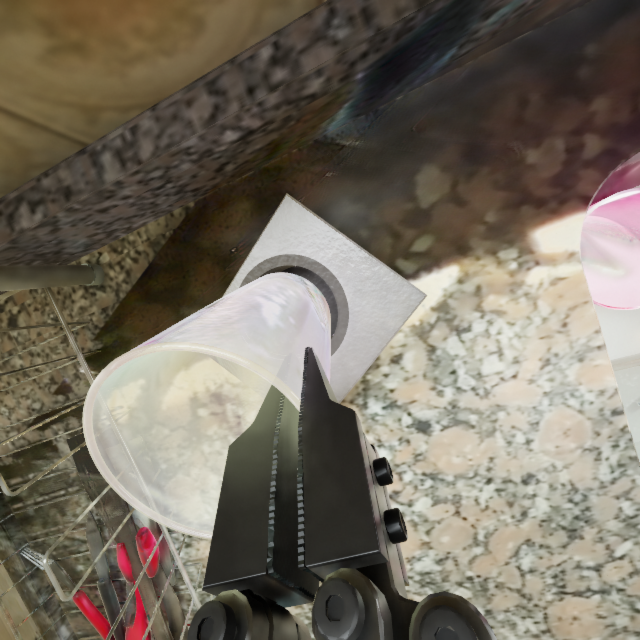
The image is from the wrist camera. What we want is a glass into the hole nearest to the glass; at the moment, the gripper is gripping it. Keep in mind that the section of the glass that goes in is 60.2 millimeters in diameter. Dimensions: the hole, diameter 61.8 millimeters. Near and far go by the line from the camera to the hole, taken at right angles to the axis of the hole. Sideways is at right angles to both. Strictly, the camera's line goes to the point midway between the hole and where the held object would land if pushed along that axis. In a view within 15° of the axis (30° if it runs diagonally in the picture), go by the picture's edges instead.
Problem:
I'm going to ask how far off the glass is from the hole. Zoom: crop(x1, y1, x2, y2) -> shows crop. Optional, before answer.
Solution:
crop(100, 200, 380, 480)
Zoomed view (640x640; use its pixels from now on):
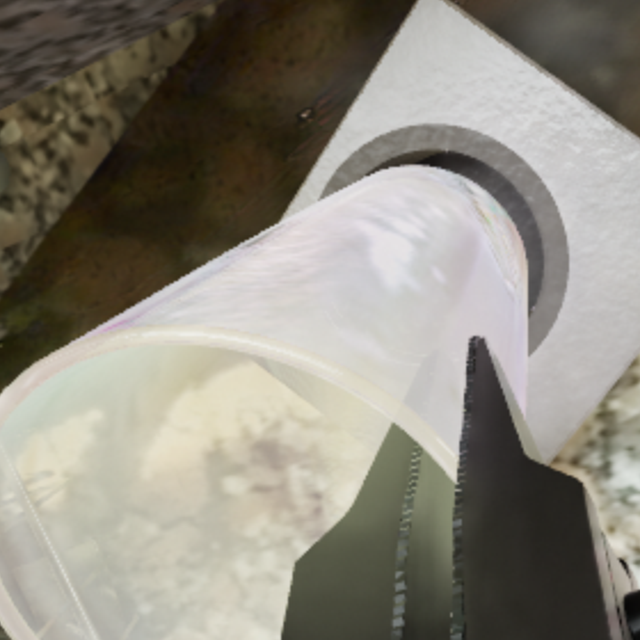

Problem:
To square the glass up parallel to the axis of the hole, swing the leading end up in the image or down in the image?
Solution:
Down

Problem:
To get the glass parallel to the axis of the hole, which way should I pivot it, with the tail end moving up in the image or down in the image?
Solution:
Up
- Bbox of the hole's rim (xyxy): [330, 149, 543, 366]
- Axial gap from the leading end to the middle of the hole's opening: 12.3 mm
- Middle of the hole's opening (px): [434, 261]
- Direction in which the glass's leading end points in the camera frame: [0.11, -0.36, 0.93]
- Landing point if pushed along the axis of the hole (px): [435, 259]
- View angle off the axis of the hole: 17°

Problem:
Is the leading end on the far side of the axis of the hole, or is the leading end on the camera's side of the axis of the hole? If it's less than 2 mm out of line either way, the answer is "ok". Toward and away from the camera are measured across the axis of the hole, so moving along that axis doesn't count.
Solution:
ok
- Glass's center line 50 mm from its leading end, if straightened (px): [352, 306]
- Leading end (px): [423, 266]
